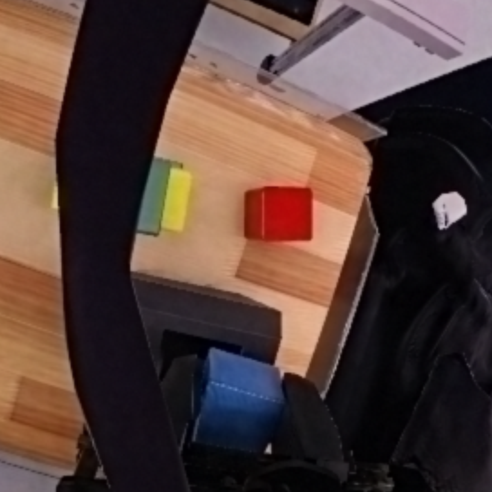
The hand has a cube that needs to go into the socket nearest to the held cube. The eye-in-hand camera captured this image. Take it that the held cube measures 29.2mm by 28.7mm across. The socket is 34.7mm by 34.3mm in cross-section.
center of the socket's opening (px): x=197, y=370
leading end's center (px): x=233, y=387
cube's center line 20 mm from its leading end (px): x=234, y=411
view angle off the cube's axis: 27°
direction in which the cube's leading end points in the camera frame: [-0.01, -0.16, 0.99]
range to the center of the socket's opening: 22.7 cm
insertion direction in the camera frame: [0.09, -0.30, 0.95]
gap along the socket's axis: 15 mm
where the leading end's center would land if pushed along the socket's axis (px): x=236, y=366
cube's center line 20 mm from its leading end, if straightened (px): x=229, y=417
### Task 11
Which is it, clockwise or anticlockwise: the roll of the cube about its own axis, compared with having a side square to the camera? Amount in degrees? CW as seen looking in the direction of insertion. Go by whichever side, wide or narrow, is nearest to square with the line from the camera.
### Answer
clockwise, 22°
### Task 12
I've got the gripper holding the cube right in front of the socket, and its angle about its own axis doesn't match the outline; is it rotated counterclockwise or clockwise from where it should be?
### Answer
It's rotated 8° clockwise from where it should be.
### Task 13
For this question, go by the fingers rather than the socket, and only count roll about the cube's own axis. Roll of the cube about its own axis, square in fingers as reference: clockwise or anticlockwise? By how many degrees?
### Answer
clockwise, 9°
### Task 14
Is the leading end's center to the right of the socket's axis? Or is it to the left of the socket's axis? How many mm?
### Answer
right, 16 mm
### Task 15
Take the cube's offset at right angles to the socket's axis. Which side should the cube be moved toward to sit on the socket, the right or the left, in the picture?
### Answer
left
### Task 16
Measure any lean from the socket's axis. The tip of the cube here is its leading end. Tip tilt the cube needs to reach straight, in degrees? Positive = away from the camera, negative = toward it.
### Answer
-9°
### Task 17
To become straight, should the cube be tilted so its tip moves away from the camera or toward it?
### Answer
It should be tilted so its tip moves toward the camera.
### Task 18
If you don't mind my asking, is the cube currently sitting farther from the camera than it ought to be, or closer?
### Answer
closer
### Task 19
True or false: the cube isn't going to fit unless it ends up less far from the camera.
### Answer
False
